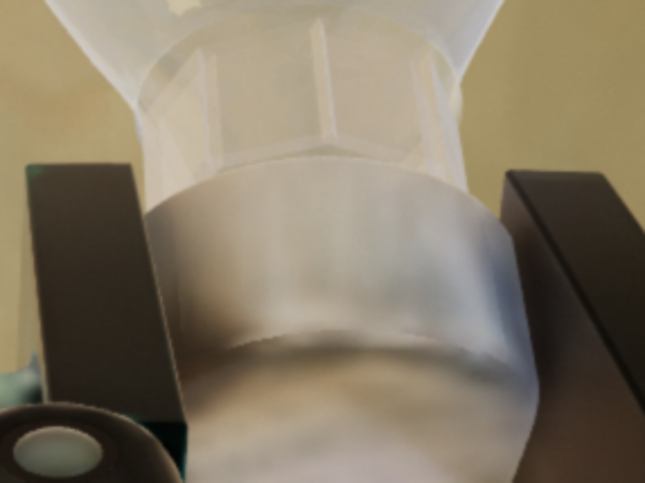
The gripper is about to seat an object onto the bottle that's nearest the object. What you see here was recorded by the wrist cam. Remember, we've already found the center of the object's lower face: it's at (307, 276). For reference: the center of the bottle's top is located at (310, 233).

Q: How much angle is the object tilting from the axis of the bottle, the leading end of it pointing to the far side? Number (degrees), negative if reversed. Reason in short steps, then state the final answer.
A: Leading end at (307, 276)
10 mm back along its center line: (322, 402)
If it were straight, that would be at (320, 402)
The difference has a component of 0.2 px to the near side
At about 8.35 px/mm, that's 0.2 / 8.35 = 0.0 mm
Its tail end leans asin(0.0 / 10) = 0° that way
Final answer: 0

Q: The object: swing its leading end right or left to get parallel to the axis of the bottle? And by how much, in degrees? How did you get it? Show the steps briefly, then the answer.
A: Leading end at (307, 276)
10 mm back along its center line: (322, 402)
If it were straight, that would be at (320, 402)
The difference has a component of 1.7 px right
At about 15.5 px/mm, that's 1.7 / 15.5 = 0.1 mm
Its tail end leans asin(0.1 / 10) = 1° that way, so its leading end points left
Final answer: Right, 1°

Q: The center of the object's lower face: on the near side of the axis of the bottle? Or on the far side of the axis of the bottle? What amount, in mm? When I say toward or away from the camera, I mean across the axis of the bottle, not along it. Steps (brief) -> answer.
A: Leading end at (307, 276), bottle at (310, 233)
Gap along the axis ≈ 6.7 mm
Pushed straight on, it lands at (299, 196)
Its miss has a component of 37.3 px to the near side
Scale that way ≈ 8.5 px/mm
Offset = 37.3 / 8.5 = 4.4 mm
Final answer: Near side, 4.4 mm
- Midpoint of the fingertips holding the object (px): (305, 296)
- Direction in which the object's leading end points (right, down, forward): [0.01, -0.73, 0.69]
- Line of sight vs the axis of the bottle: 54°
